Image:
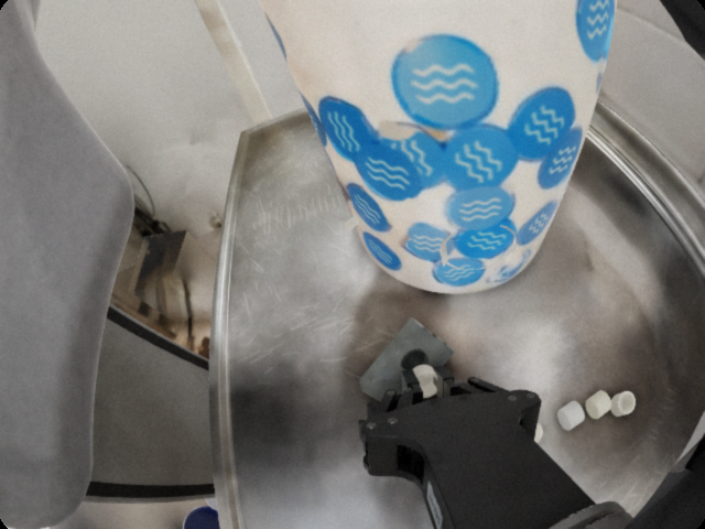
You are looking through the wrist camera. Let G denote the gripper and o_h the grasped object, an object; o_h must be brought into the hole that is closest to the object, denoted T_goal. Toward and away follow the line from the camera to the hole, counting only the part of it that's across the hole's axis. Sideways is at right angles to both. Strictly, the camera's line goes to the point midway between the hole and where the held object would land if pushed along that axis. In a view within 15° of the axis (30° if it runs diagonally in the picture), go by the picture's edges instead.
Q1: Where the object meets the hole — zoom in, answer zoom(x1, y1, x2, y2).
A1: zoom(370, 310, 490, 430)
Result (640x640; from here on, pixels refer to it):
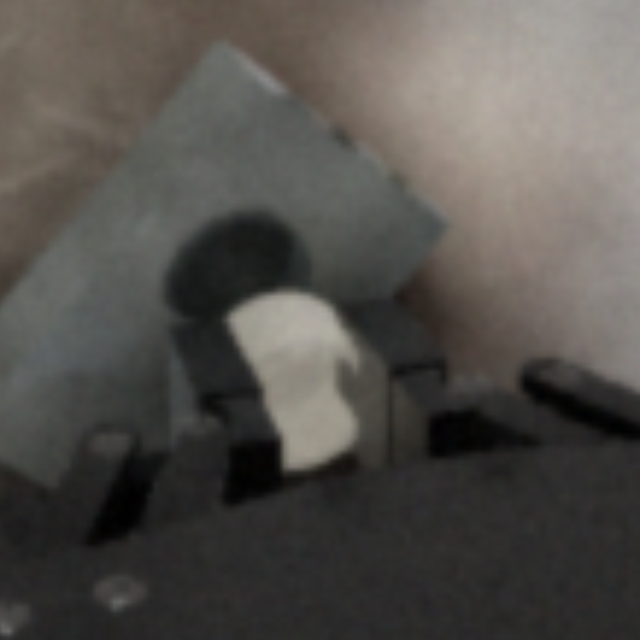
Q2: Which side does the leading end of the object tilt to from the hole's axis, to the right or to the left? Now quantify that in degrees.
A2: right, 3.2 degrees
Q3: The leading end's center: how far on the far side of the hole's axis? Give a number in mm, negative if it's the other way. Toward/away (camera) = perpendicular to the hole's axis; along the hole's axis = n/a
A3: 11.5
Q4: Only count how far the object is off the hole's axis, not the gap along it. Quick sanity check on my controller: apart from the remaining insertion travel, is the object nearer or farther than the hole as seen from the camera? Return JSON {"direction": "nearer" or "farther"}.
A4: {"direction": "farther"}
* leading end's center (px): [274, 352]
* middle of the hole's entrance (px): [238, 281]
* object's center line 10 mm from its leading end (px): [293, 390]
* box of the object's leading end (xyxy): [202, 288, 344, 414]
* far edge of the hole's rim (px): [274, 336]
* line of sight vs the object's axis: 32.2 degrees
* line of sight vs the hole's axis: 29.0 degrees
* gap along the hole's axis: 0.6 mm
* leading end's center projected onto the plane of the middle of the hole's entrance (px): [273, 350]
